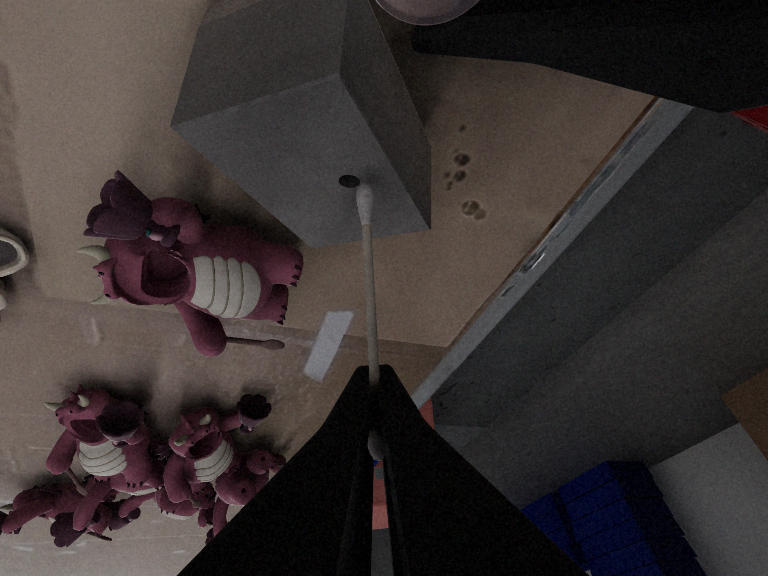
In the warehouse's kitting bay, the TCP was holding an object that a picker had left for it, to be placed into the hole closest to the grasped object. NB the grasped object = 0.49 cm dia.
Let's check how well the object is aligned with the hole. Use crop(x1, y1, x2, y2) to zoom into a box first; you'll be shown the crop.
crop(300, 140, 450, 290)
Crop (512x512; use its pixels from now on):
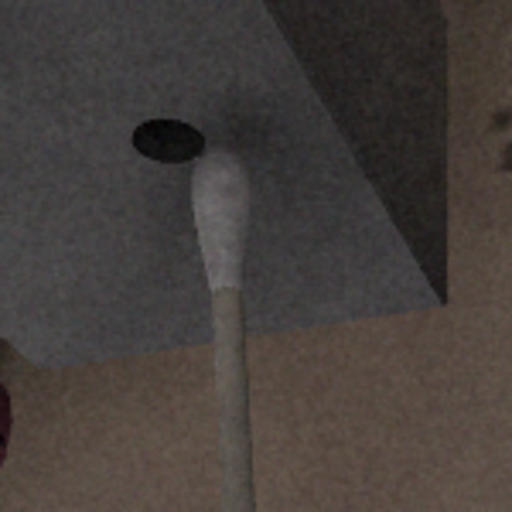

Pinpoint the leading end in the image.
[219, 144]

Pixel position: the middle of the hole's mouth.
[168, 141]

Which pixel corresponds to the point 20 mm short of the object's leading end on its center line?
[231, 362]

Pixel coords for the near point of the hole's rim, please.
[169, 118]

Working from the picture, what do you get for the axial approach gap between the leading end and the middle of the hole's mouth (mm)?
1.2

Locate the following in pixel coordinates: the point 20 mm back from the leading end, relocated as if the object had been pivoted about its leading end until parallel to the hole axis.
[204, 359]

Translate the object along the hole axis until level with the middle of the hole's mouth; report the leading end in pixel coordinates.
[220, 132]

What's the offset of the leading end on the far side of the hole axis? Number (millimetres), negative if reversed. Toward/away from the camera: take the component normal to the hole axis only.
-1.9

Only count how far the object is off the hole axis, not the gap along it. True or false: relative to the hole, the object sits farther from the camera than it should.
False

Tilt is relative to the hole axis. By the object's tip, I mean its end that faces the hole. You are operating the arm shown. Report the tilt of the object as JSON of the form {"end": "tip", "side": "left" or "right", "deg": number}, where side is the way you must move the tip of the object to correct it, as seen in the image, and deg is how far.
{"end": "tip", "side": "right", "deg": 6.0}
